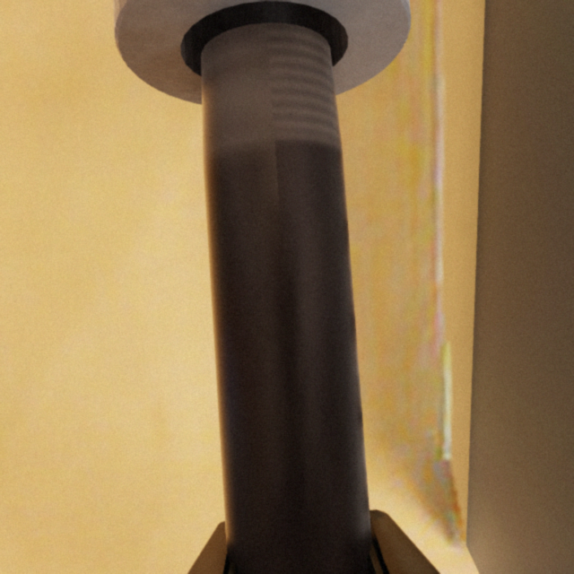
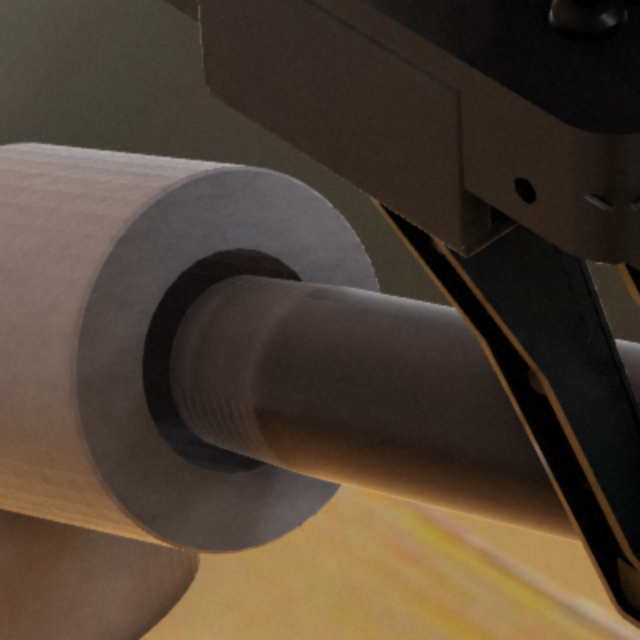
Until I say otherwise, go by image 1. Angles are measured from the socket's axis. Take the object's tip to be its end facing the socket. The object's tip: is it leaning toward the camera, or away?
toward
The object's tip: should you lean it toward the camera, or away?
away
